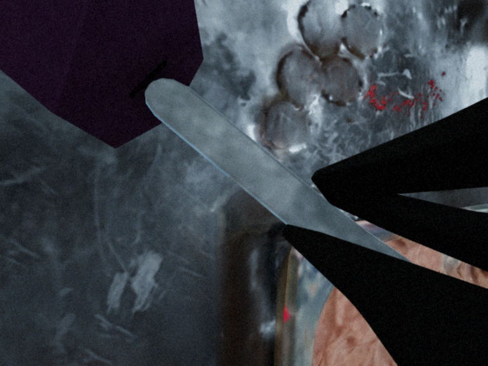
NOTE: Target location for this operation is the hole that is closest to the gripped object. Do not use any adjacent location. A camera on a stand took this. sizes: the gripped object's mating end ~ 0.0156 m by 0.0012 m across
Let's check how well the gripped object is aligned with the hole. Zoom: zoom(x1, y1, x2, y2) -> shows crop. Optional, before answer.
zoom(120, 0, 330, 210)
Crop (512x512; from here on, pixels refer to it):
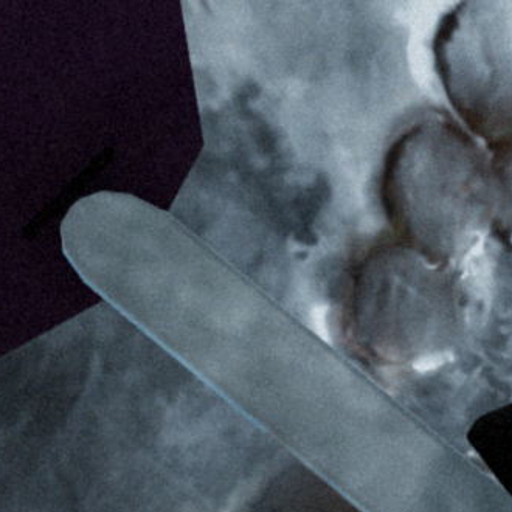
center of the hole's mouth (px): (69, 193)
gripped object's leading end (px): (77, 205)
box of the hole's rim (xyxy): [18, 141, 117, 244]
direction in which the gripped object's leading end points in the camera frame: [-0.77, -0.64, 0.05]
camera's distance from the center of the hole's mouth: 8.3 cm
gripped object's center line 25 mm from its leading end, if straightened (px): (218, 319)
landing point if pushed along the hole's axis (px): (75, 203)
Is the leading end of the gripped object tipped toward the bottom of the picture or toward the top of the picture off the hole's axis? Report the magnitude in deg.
0°
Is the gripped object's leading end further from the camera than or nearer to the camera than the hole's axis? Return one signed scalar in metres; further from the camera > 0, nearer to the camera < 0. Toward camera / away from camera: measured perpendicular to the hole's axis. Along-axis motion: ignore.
0.002
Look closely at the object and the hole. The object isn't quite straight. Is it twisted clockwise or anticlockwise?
clockwise
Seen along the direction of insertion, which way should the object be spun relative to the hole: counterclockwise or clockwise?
It should be spun counterclockwise.
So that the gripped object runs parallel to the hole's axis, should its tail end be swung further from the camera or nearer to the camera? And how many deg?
further, 1°
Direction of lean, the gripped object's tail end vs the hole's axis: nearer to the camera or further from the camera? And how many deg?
nearer, 1°
